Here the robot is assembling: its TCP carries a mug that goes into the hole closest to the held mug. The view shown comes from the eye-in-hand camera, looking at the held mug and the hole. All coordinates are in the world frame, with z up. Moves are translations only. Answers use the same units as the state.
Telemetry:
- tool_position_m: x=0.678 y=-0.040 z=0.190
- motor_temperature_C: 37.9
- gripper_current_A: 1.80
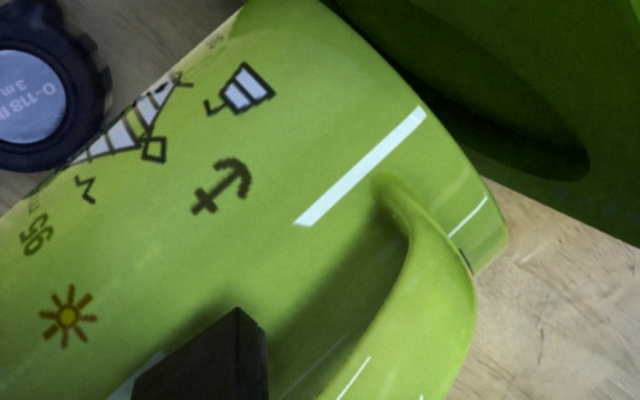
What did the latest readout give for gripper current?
1.80 A
